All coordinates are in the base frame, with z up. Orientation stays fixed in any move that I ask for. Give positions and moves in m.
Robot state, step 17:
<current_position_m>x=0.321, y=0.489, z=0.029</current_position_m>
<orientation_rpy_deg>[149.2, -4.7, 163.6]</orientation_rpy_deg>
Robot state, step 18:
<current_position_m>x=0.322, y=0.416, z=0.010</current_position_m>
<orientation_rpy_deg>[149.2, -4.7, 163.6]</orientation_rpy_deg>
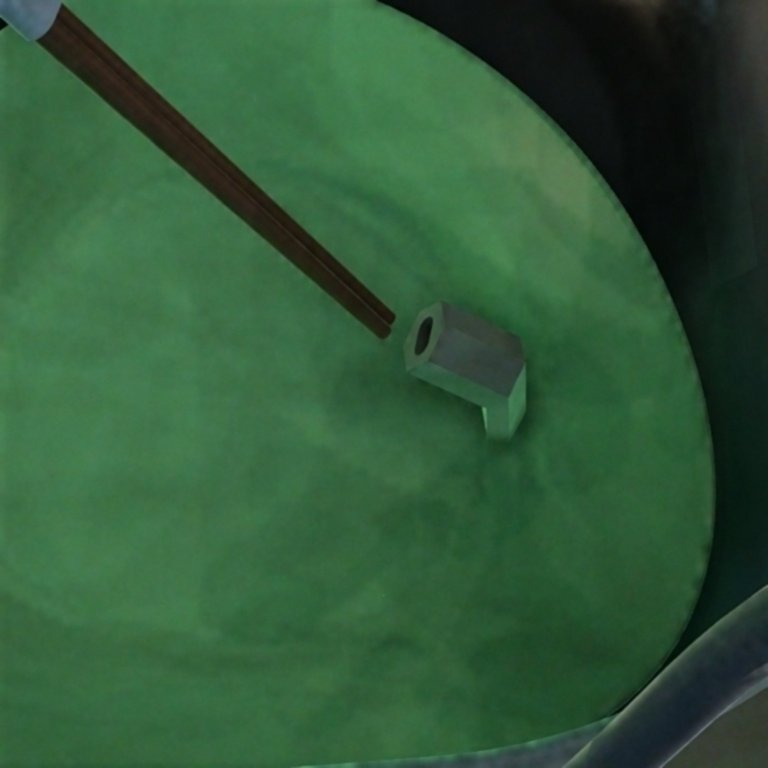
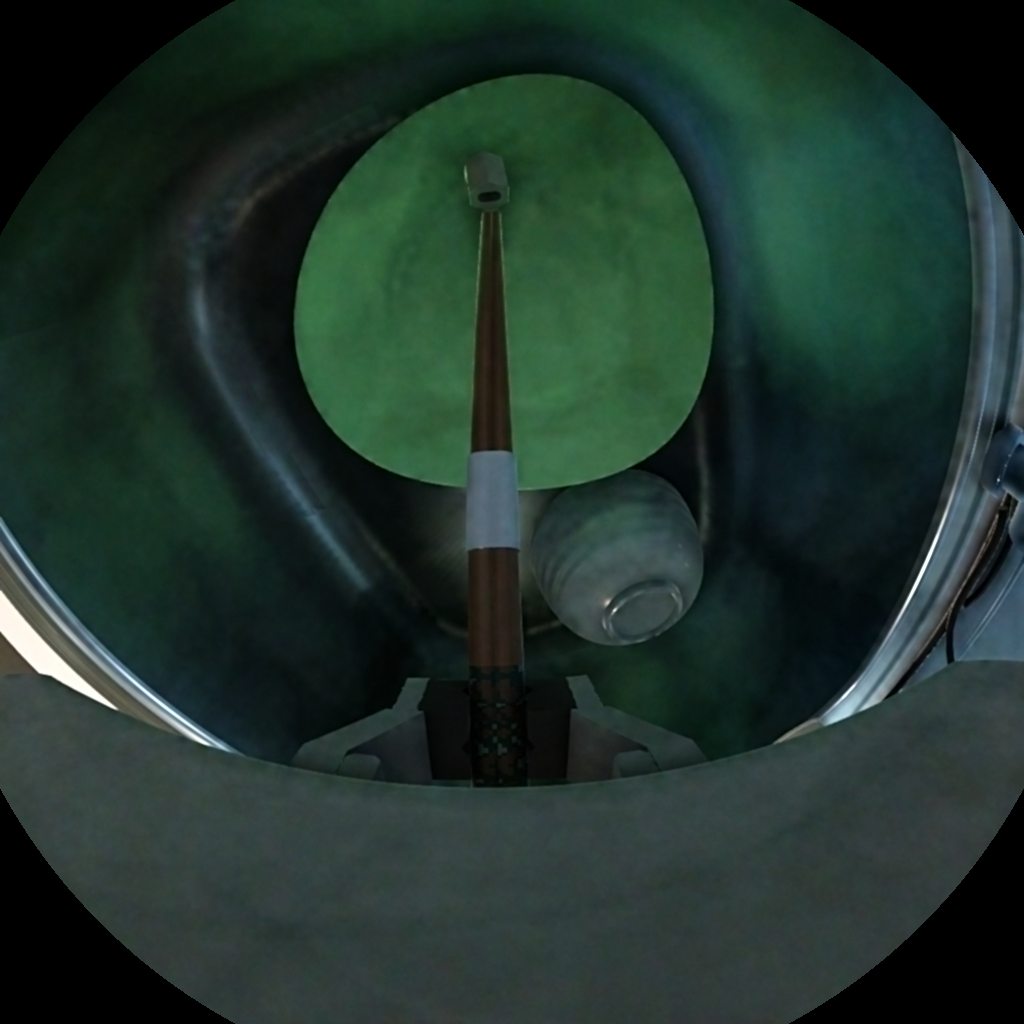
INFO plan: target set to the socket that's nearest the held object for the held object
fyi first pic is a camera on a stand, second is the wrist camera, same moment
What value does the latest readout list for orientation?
[149.2, -4.7, 163.6]
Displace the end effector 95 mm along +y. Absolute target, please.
x=0.322, y=0.511, z=0.010
